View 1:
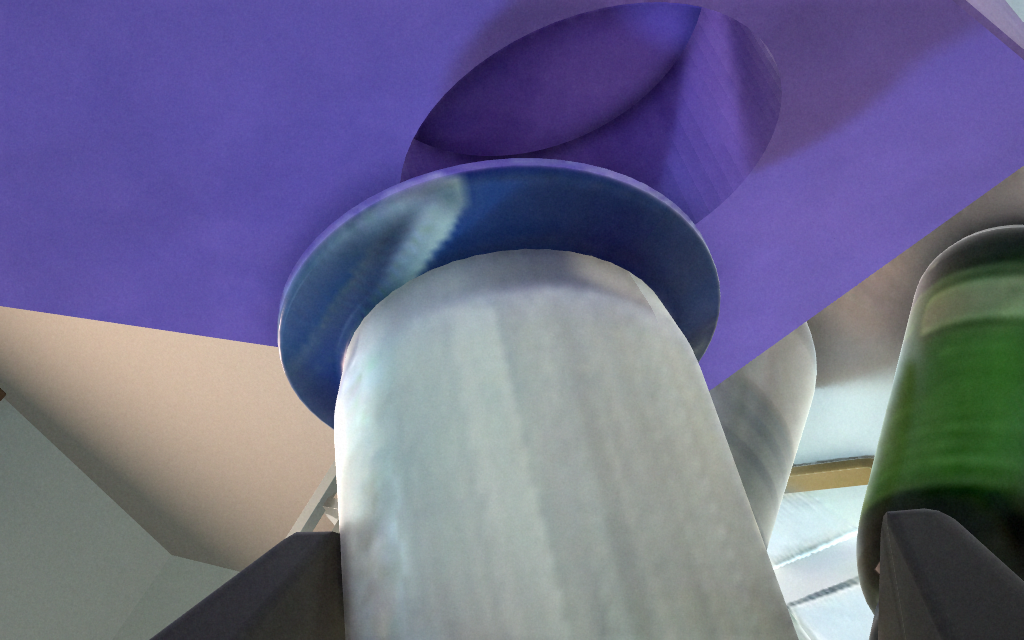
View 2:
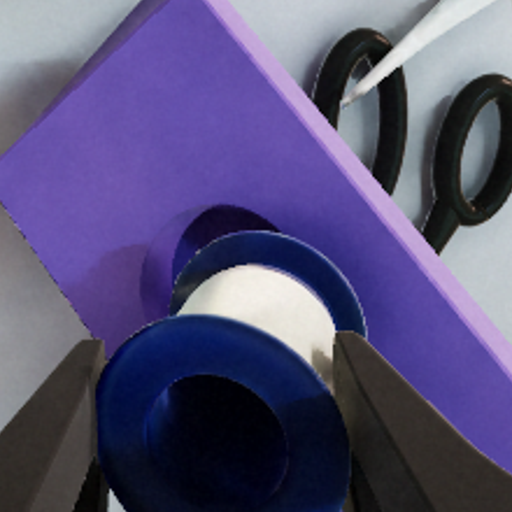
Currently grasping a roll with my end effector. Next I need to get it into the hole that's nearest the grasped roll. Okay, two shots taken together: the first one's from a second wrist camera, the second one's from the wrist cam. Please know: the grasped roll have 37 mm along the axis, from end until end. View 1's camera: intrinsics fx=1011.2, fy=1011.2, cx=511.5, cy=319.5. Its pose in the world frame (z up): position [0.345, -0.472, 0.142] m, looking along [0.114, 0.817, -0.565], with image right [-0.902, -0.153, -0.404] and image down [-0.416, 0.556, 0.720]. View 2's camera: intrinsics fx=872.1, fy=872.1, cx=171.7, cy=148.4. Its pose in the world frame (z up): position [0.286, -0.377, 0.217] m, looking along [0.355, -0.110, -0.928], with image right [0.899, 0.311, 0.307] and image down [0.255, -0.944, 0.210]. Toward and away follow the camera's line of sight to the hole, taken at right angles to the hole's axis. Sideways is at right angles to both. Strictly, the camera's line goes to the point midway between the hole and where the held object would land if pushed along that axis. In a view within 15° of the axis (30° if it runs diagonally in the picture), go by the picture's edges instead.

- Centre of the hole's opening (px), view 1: (595, 162)
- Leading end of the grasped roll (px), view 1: (503, 326)
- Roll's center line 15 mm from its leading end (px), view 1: (544, 512)
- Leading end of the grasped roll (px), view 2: (266, 328)
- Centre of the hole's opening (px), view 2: (222, 295)
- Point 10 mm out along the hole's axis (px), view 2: (203, 304)
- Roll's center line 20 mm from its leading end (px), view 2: (240, 382)
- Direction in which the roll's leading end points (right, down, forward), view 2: [0.27, -0.16, 0.95]
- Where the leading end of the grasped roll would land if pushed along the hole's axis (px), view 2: (285, 315)
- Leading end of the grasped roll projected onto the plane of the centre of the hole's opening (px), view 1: (455, 191)
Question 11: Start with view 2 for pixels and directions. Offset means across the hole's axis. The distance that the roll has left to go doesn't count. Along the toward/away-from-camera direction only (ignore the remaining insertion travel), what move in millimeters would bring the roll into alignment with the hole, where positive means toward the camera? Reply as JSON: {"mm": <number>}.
{"mm": -8.2}
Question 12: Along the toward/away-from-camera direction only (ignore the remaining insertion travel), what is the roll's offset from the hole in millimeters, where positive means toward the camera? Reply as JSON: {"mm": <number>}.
{"mm": 8.2}
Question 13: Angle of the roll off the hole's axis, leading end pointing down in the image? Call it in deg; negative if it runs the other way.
-11
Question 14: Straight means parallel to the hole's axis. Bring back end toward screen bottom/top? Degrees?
Toward screen top, 11°
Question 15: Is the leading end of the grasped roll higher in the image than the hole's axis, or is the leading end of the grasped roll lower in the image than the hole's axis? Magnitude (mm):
7.9 mm lower
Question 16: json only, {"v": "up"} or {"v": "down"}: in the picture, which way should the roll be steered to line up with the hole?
{"v": "up"}
